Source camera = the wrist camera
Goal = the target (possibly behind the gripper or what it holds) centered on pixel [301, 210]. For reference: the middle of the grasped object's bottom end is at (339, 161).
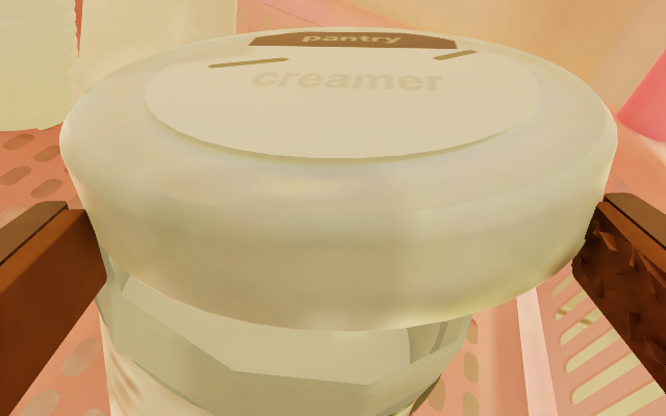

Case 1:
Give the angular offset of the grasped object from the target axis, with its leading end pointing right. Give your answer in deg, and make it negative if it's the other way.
+18

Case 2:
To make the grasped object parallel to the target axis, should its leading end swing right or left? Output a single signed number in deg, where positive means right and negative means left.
-18

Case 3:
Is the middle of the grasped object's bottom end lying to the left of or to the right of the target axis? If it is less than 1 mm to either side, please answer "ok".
right

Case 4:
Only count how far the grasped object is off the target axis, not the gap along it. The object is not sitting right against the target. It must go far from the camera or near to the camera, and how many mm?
Near to the camera, by 1.1 mm.

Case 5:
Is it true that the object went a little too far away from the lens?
Yes

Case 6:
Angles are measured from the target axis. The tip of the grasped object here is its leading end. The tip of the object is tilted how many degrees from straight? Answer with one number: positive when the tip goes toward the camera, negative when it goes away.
+3°

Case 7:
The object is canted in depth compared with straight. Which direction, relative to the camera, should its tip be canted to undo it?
Away from the camera

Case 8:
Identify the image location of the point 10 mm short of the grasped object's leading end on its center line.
(339, 113)

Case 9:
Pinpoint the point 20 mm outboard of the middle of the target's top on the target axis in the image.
(328, 129)

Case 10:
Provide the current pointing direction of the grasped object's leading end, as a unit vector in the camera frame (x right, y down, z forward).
[0.01, 0.84, 0.55]

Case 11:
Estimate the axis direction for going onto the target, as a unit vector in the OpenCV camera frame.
[-0.28, 0.74, 0.61]

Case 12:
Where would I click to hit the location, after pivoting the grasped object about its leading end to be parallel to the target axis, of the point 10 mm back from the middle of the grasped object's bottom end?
(355, 117)

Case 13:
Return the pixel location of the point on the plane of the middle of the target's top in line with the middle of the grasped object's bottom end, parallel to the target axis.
(320, 213)
